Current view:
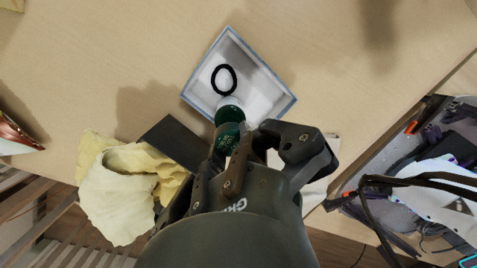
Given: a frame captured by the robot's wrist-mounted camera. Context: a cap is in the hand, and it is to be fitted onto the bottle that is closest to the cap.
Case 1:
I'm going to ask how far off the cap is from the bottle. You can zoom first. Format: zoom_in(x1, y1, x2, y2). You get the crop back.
zoom_in(180, 90, 280, 190)
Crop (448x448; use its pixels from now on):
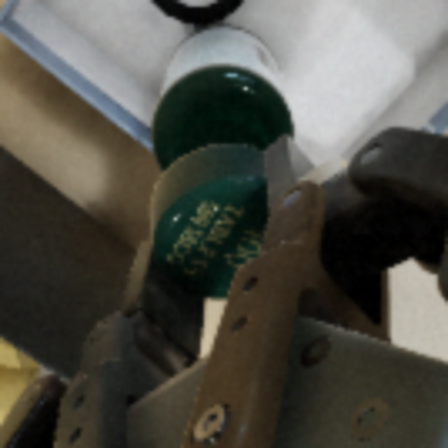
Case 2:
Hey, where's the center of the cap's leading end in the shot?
x=222, y=204
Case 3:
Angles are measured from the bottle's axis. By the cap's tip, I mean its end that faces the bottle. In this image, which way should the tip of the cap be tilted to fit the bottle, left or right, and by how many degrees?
Right, 9 degrees
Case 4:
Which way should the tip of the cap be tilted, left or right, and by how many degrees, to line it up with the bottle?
Right, 9 degrees
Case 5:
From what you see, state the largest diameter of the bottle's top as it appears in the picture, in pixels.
98 px
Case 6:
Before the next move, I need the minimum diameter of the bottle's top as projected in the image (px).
90 px
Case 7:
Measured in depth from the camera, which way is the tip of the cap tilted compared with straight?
Toward the camera
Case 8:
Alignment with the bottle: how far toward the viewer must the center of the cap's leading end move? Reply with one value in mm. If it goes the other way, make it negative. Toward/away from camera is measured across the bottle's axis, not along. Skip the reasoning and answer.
-2
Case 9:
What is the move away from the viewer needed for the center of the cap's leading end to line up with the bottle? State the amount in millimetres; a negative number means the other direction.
+2
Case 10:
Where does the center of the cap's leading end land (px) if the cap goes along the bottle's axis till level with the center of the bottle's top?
x=222, y=160
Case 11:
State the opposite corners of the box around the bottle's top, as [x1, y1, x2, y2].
[173, 119, 271, 210]
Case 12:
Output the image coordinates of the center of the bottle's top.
x=222, y=166
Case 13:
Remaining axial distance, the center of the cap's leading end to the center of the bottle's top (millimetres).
Can't tell exactly from this far: about 27 to 48 mm. A closer look would help.
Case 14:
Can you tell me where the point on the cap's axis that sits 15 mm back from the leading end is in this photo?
x=231, y=239
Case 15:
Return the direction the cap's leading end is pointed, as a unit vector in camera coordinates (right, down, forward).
[-0.20, -0.58, 0.79]
